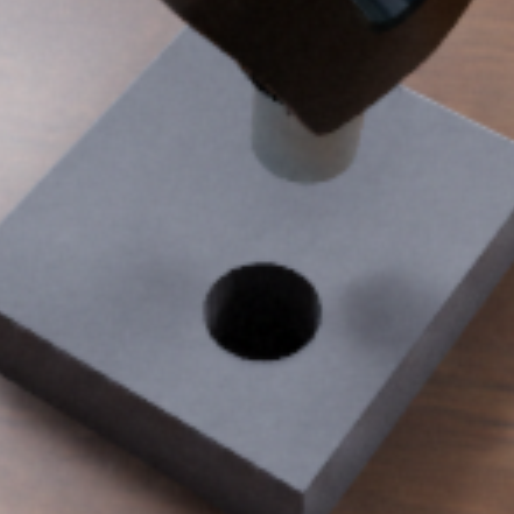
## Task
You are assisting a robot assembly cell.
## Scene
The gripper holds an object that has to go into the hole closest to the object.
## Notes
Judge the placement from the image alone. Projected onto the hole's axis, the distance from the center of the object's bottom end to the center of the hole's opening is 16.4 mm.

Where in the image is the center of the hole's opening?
[262, 311]
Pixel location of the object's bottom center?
[304, 142]
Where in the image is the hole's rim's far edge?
[264, 262]
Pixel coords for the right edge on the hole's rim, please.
[322, 313]
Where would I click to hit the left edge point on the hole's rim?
[202, 309]
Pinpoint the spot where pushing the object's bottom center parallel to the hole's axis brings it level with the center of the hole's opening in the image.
[298, 238]
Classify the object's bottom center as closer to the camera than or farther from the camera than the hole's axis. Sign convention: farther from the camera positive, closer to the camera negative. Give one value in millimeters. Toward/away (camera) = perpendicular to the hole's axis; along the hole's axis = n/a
+11.3
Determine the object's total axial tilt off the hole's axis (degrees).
4°
